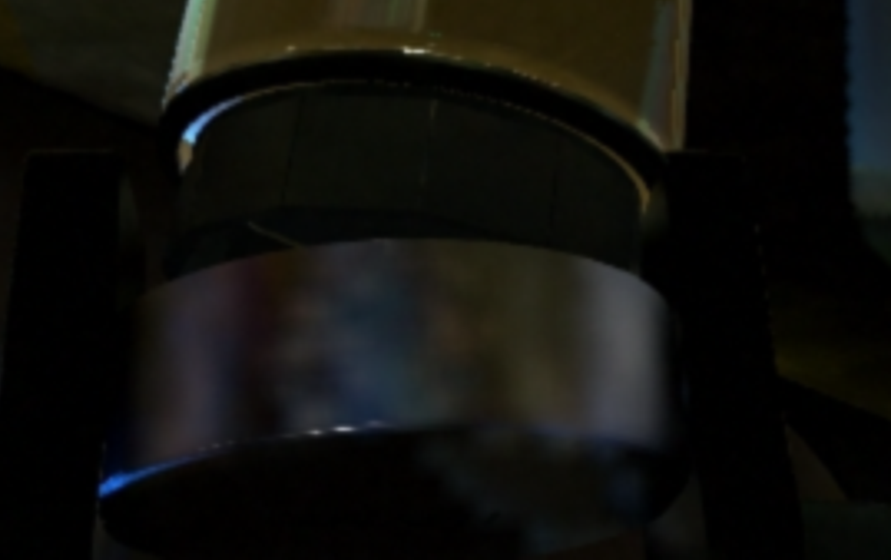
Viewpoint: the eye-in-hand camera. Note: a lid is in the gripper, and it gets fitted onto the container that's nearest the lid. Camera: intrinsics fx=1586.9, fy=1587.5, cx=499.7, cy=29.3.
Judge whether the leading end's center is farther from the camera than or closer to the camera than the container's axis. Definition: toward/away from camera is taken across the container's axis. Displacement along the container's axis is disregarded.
Closer
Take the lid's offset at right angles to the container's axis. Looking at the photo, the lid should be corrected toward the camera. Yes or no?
No
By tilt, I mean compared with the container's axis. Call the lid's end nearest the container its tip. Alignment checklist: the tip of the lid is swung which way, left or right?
left
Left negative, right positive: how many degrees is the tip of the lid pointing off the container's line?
-10°
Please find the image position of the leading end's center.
(390, 347)
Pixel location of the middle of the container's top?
(399, 305)
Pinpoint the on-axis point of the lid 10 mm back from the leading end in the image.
(394, 478)
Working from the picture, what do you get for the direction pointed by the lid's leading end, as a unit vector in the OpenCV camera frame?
[-0.06, -0.87, 0.50]
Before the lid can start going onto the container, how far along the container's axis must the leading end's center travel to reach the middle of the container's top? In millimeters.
4.1 mm
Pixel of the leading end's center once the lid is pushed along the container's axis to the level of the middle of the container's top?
(398, 296)
